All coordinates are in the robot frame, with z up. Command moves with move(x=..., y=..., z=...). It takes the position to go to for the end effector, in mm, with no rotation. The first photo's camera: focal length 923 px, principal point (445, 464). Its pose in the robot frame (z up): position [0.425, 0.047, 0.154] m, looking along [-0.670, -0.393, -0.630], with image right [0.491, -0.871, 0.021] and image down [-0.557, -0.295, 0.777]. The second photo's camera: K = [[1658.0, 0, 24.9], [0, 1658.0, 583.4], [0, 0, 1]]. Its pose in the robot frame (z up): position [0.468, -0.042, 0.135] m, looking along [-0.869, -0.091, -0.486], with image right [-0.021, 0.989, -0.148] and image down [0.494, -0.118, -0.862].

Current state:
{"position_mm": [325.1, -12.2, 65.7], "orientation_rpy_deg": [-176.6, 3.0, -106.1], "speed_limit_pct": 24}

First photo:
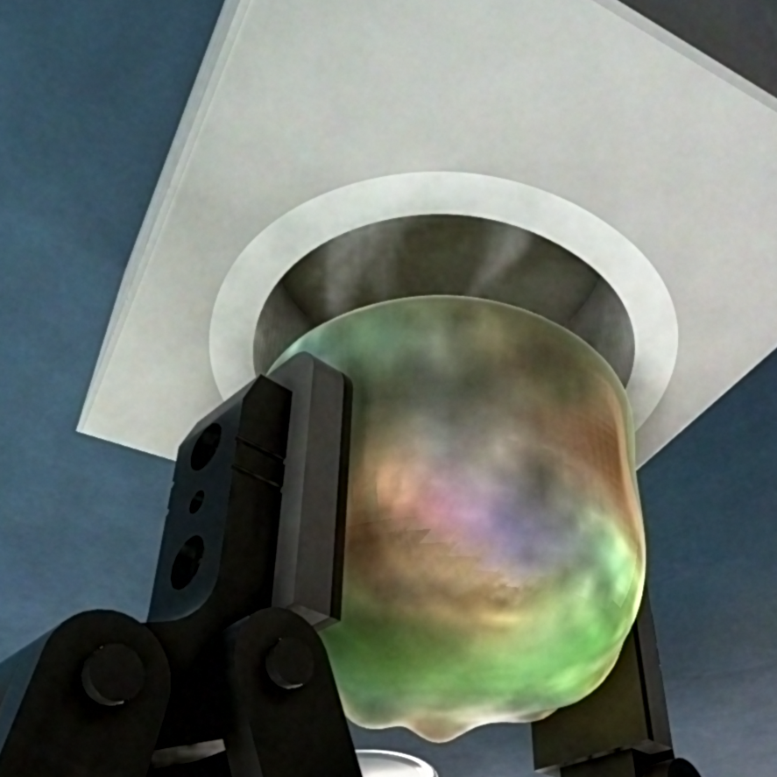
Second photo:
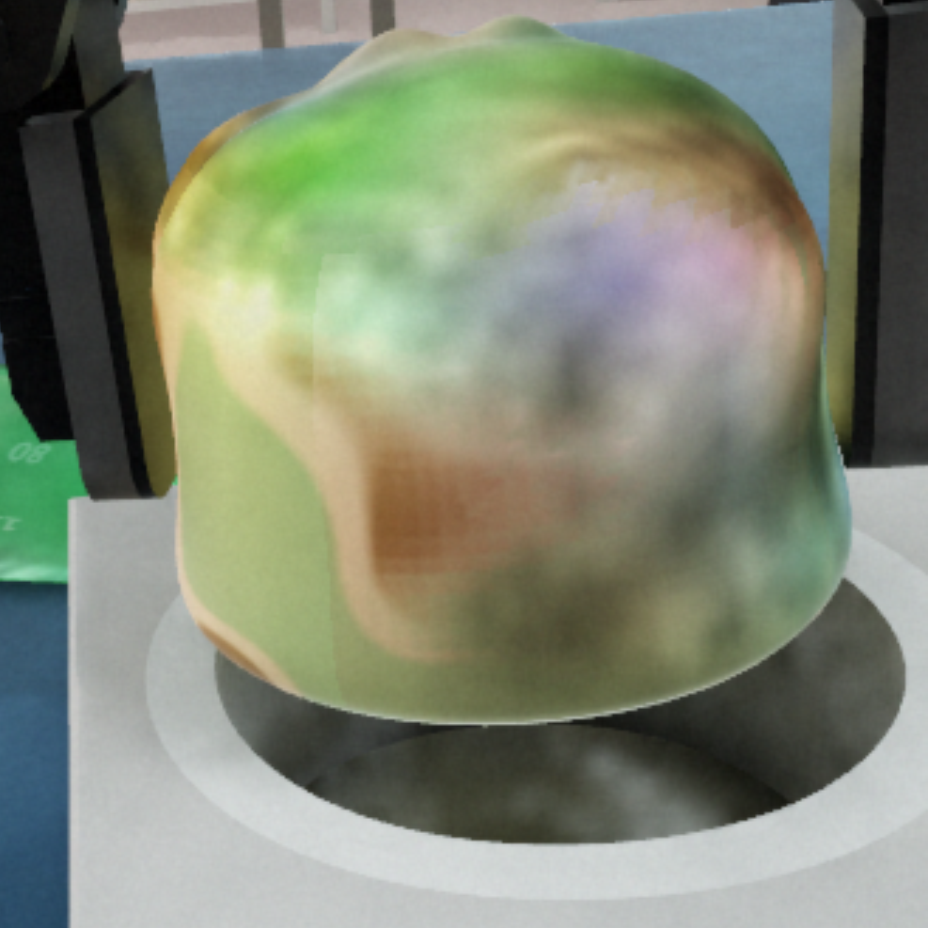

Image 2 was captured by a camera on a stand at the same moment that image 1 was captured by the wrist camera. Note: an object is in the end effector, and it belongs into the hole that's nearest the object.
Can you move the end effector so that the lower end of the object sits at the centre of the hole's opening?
move(x=331.0, y=-9.7, z=60.8)
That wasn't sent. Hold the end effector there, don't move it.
move(x=325.1, y=-12.2, z=65.7)
